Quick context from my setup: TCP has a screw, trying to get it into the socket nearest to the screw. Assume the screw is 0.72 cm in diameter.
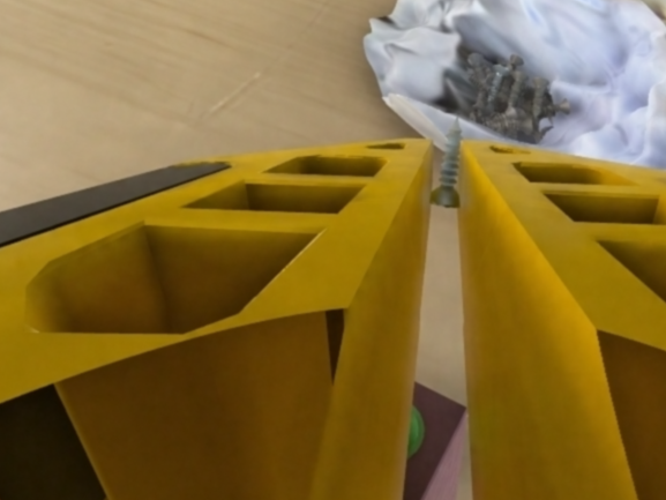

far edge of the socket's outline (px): (389, 398)

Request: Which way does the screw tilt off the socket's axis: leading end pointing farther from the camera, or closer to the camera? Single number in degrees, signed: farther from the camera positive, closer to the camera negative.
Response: 0

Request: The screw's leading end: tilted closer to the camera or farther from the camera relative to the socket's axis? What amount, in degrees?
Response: 0°
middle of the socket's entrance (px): (384, 425)
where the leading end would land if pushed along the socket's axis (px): (417, 394)
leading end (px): (444, 205)

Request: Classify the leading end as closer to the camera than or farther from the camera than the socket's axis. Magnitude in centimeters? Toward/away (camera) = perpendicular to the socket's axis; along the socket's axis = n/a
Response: 0.73 cm farther
